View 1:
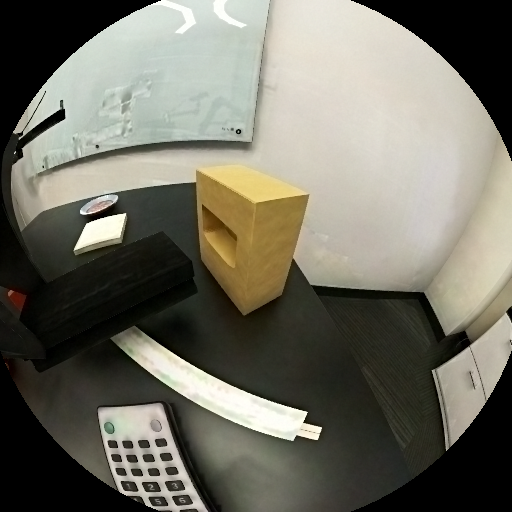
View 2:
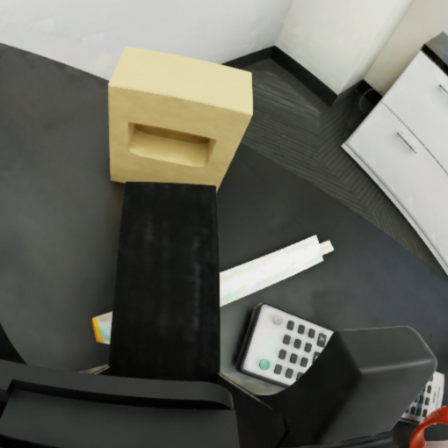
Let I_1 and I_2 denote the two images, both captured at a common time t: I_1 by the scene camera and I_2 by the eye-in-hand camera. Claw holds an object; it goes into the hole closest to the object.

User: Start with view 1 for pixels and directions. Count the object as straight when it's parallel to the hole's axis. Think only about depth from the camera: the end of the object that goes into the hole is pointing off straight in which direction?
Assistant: Away from the camera
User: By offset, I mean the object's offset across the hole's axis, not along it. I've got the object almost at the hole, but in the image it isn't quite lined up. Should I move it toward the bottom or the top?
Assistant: top
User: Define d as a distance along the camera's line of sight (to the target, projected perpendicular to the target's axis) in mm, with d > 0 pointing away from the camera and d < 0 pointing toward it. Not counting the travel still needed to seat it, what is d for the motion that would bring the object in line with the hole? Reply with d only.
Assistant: 1
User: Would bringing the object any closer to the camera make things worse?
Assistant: Yes
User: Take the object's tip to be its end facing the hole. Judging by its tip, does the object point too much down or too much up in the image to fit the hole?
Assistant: up
